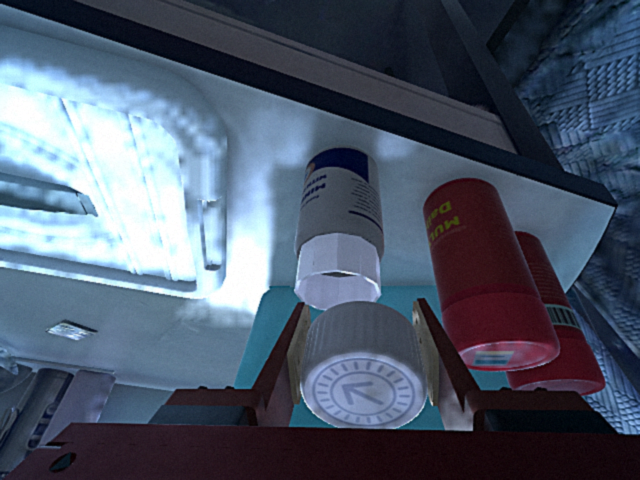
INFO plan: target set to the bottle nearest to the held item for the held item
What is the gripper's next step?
Swing the held item's back end 25 degrees away from the camera, pivoting on its leading end. Shift the held item 11.1 mm left. Then push it straight on.
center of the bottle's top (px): [337, 293]
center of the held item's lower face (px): [361, 344]
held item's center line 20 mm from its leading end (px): [362, 385]
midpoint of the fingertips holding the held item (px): [361, 323]
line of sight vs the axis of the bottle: 62 degrees
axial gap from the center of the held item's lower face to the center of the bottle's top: 23.7 mm
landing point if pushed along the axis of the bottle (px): [360, 294]
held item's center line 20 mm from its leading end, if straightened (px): [362, 396]
